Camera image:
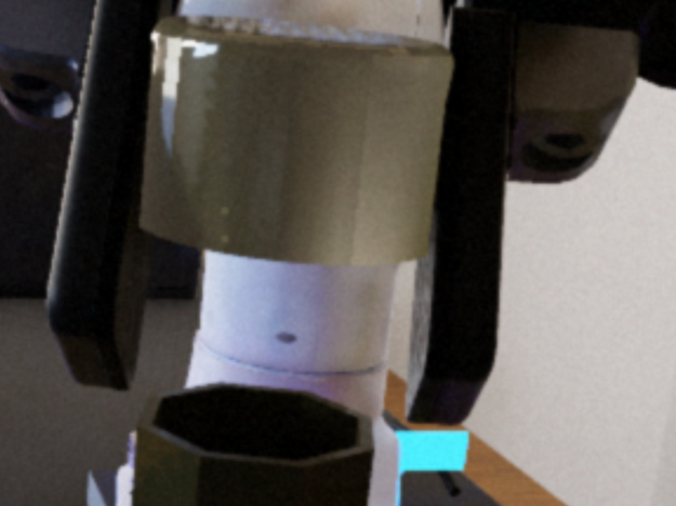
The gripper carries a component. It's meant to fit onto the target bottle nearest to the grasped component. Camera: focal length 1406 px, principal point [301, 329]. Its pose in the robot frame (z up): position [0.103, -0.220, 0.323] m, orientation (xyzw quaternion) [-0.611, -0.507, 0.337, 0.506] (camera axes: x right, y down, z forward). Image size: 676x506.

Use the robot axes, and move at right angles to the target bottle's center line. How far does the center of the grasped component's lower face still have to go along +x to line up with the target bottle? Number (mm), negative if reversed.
4.6
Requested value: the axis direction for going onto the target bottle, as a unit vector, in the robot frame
[0.00, 0.00, -1.00]
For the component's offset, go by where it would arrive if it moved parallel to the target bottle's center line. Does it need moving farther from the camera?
No.
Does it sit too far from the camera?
Yes.
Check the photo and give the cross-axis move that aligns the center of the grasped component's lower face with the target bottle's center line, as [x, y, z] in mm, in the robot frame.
[4.6, -2.1, 0.0]
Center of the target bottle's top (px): [258, 421]
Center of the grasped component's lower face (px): [285, 229]
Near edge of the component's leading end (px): [282, 262]
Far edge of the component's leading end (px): [287, 202]
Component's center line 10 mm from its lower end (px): [295, 131]
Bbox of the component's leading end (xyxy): [134, 199, 435, 265]
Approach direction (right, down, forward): [-0.10, 0.96, 0.26]
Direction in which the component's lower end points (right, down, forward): [-0.10, 0.96, 0.26]
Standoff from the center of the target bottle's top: 19.0 mm
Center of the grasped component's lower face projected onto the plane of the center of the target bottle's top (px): [267, 406]
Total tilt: 0°
